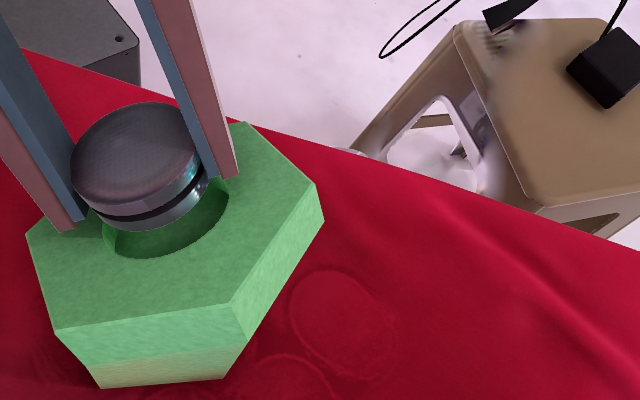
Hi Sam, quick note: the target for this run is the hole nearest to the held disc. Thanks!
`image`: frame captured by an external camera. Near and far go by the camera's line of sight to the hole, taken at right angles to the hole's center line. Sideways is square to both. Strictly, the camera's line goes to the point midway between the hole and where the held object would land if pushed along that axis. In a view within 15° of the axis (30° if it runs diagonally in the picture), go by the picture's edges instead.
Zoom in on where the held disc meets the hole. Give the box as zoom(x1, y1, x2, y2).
zoom(20, 50, 300, 330)
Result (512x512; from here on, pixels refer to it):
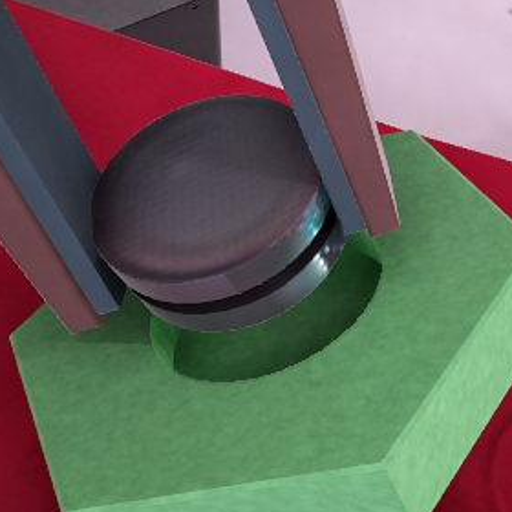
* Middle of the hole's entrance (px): (266, 289)
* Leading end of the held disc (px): (241, 236)
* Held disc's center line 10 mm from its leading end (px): (213, 194)
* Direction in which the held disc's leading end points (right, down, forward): [0.13, 0.55, 0.83]
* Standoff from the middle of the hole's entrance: 6.8 mm
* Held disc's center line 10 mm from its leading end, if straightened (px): (213, 183)
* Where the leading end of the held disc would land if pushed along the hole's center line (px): (259, 269)
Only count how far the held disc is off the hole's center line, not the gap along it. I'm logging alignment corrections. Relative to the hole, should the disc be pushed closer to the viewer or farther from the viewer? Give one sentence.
It should be pushed closer to the viewer.
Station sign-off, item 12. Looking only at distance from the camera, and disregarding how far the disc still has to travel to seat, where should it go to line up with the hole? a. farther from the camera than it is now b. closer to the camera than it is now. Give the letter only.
b
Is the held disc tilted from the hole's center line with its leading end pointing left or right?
Right
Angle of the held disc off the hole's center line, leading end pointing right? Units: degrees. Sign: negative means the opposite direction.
+4
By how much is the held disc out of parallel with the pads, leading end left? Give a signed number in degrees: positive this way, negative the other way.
0
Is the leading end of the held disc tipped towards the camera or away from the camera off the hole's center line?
Away
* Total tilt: 13°
